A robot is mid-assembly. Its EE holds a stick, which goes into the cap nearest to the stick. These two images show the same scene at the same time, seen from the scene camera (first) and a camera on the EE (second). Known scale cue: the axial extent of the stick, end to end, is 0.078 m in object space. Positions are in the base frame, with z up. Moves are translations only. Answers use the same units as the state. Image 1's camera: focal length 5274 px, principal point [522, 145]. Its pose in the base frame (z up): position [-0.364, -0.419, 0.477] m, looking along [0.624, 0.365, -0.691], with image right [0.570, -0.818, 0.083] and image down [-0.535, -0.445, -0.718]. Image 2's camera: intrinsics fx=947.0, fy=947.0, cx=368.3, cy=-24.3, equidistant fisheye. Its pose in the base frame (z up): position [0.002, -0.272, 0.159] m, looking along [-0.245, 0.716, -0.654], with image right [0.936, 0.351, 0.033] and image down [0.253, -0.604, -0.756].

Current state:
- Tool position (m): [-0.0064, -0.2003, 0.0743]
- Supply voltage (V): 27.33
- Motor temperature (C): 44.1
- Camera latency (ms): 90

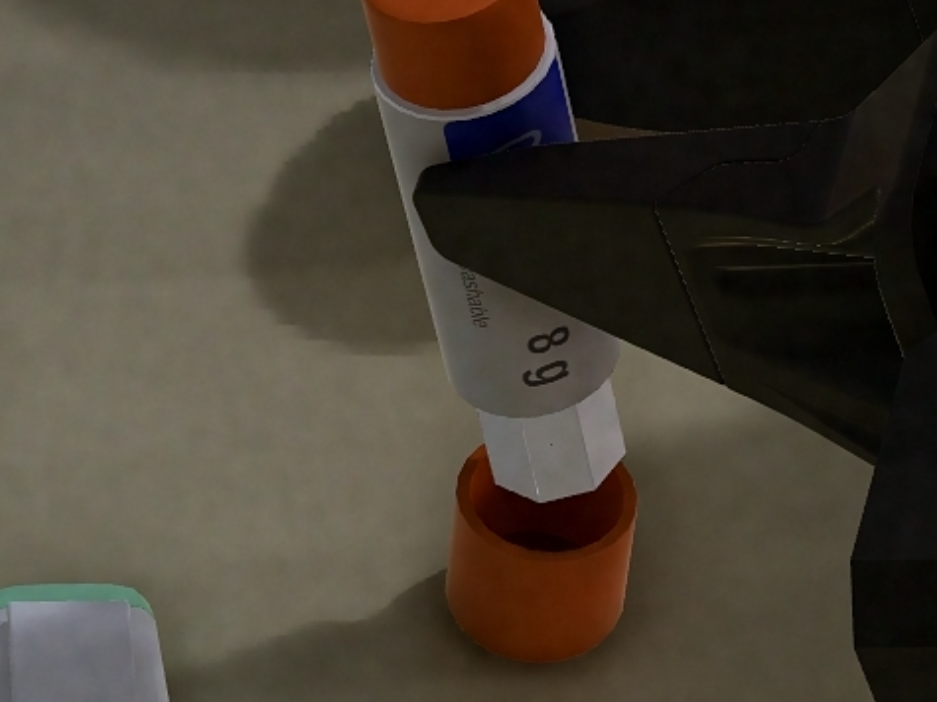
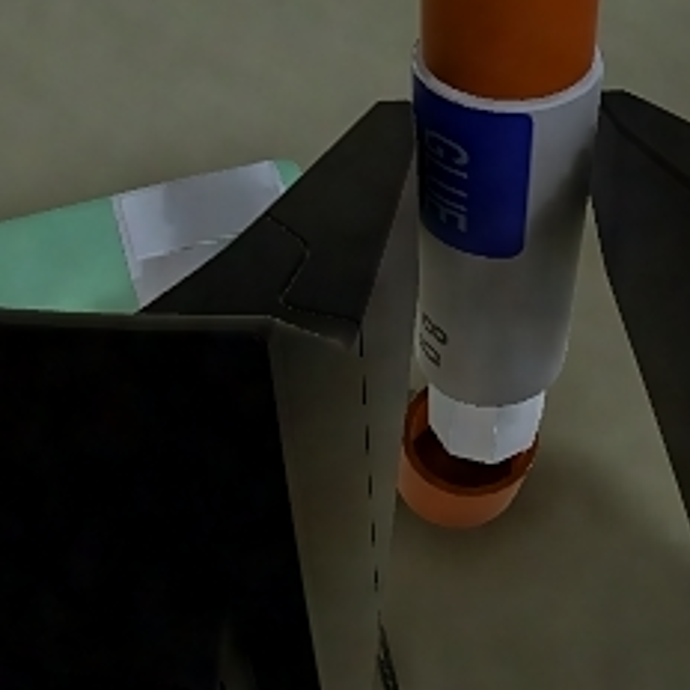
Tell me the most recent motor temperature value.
44.1 C

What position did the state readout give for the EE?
[-0.0064, -0.2003, 0.0743]

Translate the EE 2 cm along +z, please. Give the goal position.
[-0.0064, -0.2003, 0.0943]
